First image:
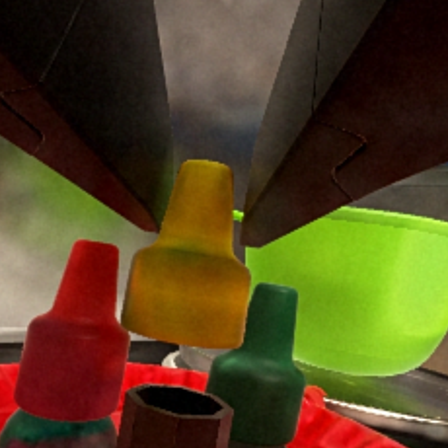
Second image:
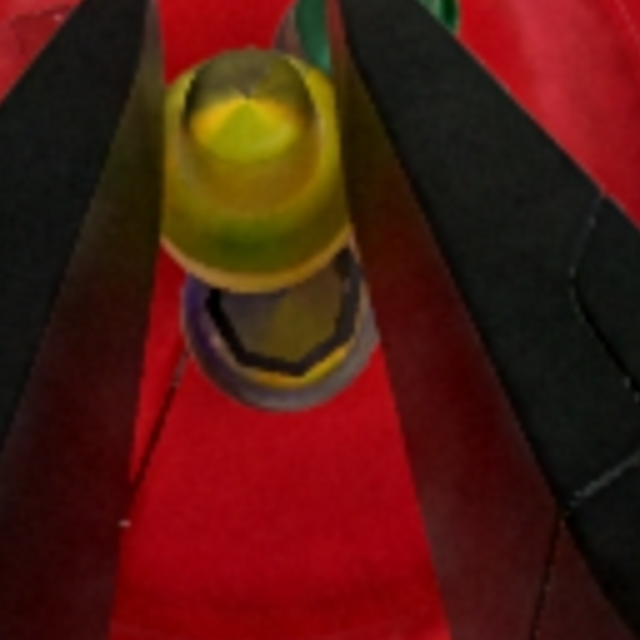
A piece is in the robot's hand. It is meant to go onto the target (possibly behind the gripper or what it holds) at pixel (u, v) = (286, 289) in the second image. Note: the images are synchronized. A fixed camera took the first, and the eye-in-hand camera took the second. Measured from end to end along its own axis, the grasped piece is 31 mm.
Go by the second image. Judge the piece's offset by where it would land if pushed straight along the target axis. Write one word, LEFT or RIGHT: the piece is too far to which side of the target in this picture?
LEFT
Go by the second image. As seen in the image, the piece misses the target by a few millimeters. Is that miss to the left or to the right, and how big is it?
To the left, 3.5 mm
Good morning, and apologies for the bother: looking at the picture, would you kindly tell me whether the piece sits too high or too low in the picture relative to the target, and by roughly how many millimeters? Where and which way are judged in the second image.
Too high, by 9.3 mm
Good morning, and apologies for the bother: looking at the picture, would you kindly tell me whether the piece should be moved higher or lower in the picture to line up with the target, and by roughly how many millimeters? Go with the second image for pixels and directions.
Lower, by 9.3 mm
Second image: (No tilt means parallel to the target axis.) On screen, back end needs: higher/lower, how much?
Lower, 2°
